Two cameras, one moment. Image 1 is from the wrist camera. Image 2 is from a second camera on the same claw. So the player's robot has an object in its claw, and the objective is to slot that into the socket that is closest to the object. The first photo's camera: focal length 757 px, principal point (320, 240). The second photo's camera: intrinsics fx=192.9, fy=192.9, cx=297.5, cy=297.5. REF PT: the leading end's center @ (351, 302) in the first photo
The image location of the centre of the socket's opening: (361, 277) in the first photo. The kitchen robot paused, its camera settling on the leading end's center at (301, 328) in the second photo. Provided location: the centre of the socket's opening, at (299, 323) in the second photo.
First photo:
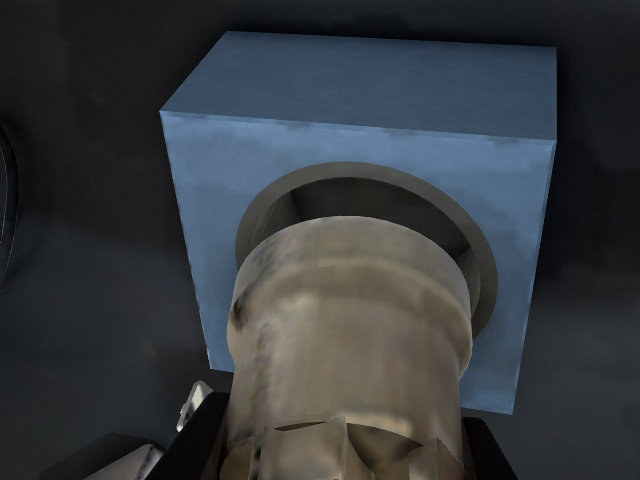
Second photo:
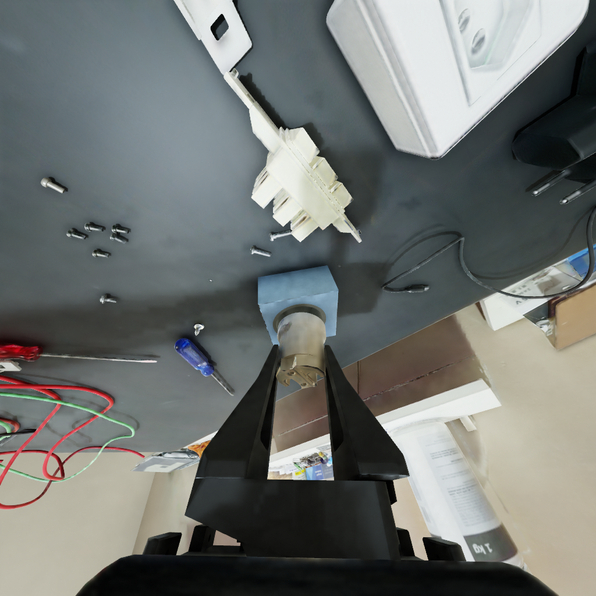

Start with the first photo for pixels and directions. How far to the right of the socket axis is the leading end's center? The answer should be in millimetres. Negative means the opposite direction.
-1
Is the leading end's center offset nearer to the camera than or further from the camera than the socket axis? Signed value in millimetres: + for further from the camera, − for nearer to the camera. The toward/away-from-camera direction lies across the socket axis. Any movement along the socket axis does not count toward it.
0
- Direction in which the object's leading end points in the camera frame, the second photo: [0.02, -0.65, 0.76]
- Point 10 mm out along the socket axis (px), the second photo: (301, 332)
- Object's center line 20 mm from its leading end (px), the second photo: (301, 348)
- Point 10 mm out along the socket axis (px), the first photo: (350, 314)
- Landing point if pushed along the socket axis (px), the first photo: (358, 278)
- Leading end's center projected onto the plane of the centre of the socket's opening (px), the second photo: (300, 322)
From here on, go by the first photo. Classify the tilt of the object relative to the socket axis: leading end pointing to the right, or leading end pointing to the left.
Left
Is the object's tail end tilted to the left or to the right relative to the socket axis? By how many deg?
Right, 10°
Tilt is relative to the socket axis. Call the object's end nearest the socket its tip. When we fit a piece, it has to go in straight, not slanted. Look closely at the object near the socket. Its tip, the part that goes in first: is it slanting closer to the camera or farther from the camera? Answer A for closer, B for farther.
A
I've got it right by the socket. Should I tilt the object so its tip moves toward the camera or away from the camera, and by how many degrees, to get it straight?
Tip away from the camera, 2°
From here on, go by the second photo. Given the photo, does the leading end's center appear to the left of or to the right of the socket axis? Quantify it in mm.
Right, 1 mm
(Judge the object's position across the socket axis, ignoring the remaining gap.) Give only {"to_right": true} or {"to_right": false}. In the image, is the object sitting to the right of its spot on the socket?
{"to_right": true}
